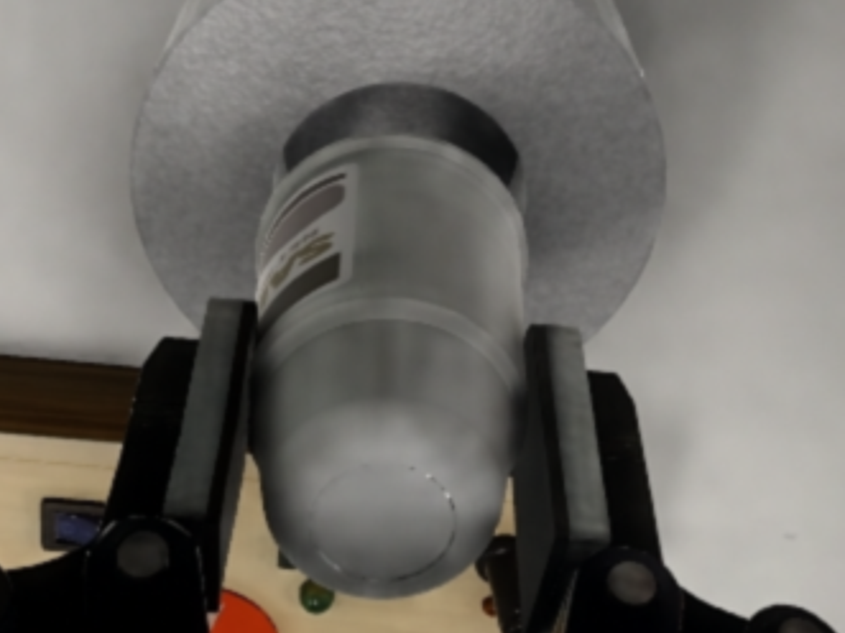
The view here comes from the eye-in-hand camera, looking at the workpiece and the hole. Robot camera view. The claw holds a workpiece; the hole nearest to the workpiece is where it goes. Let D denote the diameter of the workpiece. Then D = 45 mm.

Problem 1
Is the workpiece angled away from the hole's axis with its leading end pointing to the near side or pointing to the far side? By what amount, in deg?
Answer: far side, 5°
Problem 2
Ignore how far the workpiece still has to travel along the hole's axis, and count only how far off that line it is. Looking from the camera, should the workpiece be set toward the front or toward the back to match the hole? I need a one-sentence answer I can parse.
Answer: It should be set toward the back.
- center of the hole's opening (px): (400, 199)
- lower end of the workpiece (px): (392, 256)
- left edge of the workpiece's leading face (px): (256, 253)
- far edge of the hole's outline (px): (397, 305)
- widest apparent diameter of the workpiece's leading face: 270 px
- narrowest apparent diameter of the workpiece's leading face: 240 px
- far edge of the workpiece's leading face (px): (389, 371)
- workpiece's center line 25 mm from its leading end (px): (391, 331)
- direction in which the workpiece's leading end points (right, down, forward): [-0.05, -0.42, 0.90]
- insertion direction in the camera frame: [-0.03, -0.50, 0.87]
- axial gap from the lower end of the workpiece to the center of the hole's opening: 23.6 mm
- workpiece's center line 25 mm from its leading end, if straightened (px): (389, 342)
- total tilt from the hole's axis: 5°
